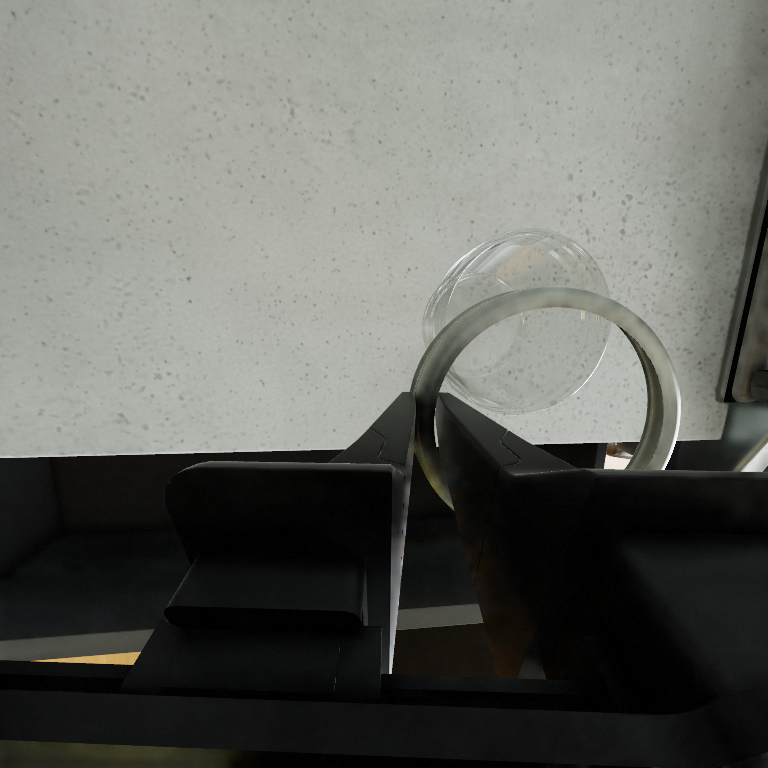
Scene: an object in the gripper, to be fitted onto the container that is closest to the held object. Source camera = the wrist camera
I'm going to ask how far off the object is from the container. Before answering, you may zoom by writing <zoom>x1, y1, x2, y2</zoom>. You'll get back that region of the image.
<zoom>290, 190, 760, 660</zoom>
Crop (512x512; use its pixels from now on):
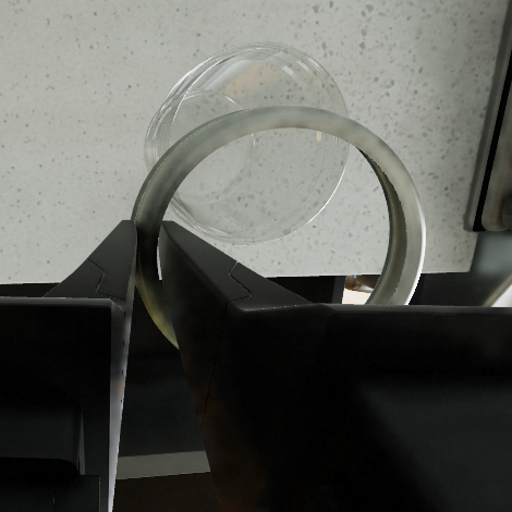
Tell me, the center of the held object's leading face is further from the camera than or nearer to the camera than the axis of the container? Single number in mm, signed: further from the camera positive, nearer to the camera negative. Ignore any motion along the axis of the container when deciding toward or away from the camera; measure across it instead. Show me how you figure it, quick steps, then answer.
Leading end at (258, 242), container at (260, 149)
Gap along the axis ≈ 26.7 mm
Pushed straight on, it lands at (222, 225)
Its miss has a component of 16.9 px nearer to the camera
Scale that way ≈ 2.23 px/mm
Offset = 16.9 / 2.23 = 7.6 mm
Final answer: -7.6
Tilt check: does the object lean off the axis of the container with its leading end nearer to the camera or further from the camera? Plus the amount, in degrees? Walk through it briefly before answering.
If it were straight, the object would be seen about 35° from end-on
It's seen about 27° from end-on
Its tail end leans 35 - 27 = 8° nearer to the camera, so its leading end points further from the camera
Final answer: further, 8 degrees
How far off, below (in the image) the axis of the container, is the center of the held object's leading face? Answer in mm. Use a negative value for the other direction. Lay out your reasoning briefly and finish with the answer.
Leading end at (258, 242), container at (260, 149)
Gap along the axis ≈ 26.7 mm
Pushed straight on, it lands at (222, 225)
Its miss has a component of 82.5 px toward the bottom of the picture
Scale that way ≈ 2.43 px/mm
Offset = 82.5 / 2.43 = 34.0 mm
Final answer: 34.0
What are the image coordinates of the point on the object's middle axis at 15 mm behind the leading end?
(280, 253)
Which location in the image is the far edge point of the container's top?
(347, 169)
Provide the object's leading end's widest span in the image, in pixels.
268 px
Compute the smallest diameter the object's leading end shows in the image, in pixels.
250 px
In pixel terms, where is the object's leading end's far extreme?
(385, 268)
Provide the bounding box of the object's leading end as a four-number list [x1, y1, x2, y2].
[128, 107, 391, 362]
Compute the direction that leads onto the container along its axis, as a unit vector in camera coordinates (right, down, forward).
[-0.12, -0.18, 0.98]
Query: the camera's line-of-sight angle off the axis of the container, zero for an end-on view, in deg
32 degrees
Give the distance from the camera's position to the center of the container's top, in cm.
15.4 cm
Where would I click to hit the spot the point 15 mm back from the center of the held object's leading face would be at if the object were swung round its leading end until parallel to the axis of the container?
(287, 255)
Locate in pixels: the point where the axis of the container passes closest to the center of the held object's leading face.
(307, 148)
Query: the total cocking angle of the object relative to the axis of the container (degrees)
9 degrees
